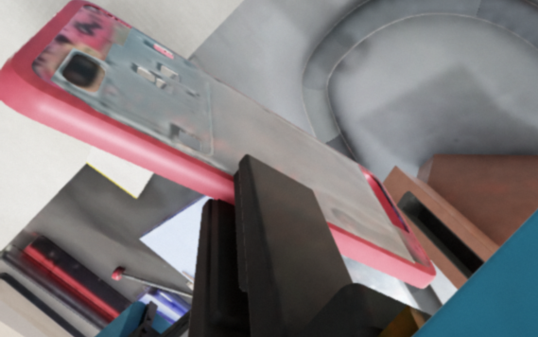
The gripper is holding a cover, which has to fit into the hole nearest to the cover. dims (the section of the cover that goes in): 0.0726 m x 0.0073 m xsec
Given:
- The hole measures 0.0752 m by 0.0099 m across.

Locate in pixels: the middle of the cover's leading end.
[401, 225]
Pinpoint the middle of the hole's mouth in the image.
[449, 244]
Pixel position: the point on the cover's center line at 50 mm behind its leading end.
[319, 181]
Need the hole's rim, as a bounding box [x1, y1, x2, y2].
[401, 194, 514, 311]
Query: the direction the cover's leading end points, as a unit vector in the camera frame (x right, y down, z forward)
[0.69, 0.49, 0.53]
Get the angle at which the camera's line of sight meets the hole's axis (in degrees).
36 degrees
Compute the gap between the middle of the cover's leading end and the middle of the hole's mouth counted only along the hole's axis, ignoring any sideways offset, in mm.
26.1 mm
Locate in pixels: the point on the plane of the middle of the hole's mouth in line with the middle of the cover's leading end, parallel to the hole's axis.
[434, 241]
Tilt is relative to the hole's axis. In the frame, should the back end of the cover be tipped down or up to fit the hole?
down
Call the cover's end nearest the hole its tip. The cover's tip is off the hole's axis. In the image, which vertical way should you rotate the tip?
Up
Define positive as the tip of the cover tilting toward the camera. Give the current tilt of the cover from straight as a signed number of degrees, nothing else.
4
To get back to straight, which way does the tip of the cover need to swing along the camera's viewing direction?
Away from the camera
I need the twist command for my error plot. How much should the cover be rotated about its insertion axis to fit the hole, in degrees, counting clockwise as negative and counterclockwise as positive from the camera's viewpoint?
8°
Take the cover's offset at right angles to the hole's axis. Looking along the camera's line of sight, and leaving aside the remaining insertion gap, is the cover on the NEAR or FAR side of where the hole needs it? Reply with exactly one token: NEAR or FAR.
FAR
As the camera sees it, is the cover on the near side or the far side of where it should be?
the far side
